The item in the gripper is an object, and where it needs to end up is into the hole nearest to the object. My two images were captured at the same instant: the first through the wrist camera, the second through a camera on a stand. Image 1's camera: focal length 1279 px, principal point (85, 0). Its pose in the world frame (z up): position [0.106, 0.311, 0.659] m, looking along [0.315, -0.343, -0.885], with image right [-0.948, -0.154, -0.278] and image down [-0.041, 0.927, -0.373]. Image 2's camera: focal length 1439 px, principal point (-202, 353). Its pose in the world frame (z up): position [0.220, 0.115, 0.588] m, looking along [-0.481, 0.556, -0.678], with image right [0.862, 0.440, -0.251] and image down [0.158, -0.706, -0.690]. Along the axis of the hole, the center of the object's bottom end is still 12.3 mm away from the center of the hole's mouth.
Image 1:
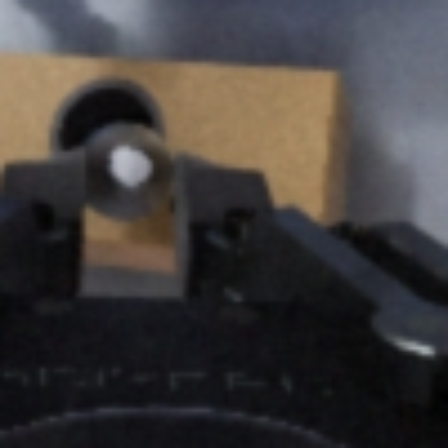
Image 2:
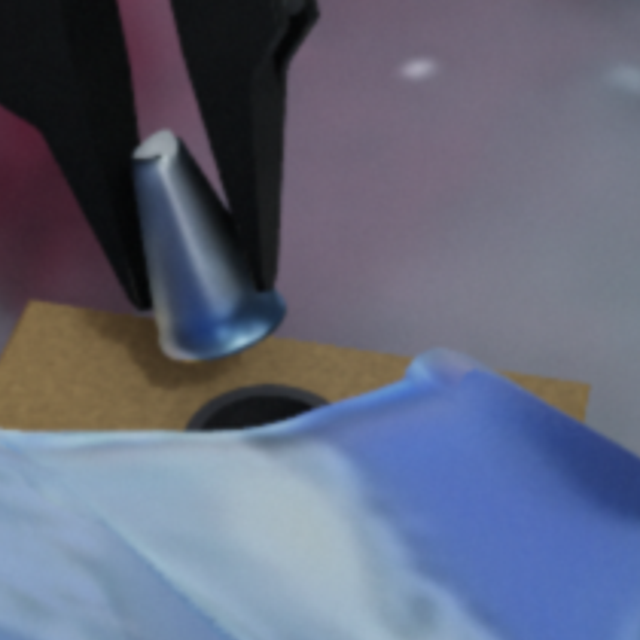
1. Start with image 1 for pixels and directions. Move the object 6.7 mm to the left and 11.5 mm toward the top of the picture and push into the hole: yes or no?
No. Tilt the object's upper end 16° to the left and 13° toward the top of the picture, pivoting on its lower end. Then make that move, and slide it straight in.
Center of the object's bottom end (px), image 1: (124, 171)
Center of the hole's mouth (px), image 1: (106, 133)
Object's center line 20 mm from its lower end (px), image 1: (128, 167)
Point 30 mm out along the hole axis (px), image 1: (61, 86)
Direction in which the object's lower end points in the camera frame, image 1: [-0.01, 0.16, 0.99]
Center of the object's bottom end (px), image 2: (222, 325)
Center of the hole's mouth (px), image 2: (267, 446)
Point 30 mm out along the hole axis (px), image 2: (259, 293)
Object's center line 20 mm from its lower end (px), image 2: (177, 204)
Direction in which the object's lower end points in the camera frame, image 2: [0.42, 0.82, 0.38]
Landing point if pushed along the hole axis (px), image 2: (226, 384)
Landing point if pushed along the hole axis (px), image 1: (140, 187)

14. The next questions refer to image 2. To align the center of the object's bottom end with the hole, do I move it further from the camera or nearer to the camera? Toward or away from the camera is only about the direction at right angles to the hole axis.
Nearer

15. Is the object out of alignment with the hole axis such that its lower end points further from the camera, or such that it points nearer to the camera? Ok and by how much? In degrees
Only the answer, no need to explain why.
16° nearer

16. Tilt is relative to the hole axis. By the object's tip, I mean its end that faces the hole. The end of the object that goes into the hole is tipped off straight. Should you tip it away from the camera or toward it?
away
